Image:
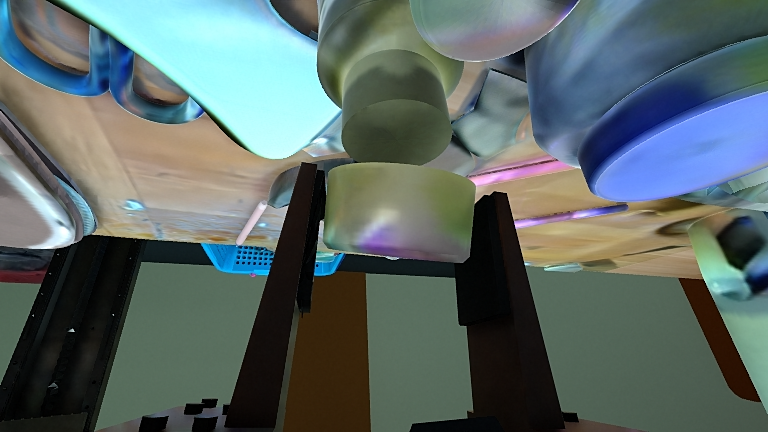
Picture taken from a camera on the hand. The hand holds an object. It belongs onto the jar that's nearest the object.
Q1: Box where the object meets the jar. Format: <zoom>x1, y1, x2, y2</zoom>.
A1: <zoom>270, 60, 520, 310</zoom>
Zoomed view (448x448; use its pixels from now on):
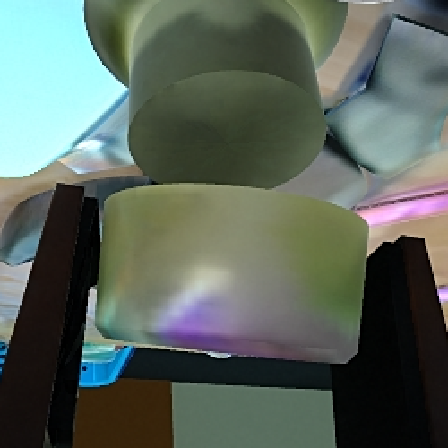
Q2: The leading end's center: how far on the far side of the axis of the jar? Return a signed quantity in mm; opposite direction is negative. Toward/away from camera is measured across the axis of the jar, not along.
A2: -0.1
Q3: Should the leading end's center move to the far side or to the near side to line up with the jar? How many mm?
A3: 0.1 mm to the far side
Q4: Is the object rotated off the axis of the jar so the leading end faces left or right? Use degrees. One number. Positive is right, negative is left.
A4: 11
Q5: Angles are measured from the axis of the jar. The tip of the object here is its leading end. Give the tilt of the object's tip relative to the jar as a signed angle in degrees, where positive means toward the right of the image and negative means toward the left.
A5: +11°
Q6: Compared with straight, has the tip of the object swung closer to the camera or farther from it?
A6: closer
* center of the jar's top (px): (228,144)
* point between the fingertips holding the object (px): (231,255)
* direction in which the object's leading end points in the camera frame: [0.10, -0.99, 0.10]
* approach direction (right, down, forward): [-0.06, -0.91, 0.42]
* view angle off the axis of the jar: 52°
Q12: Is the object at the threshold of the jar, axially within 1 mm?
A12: no
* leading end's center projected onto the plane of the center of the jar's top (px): (227,144)
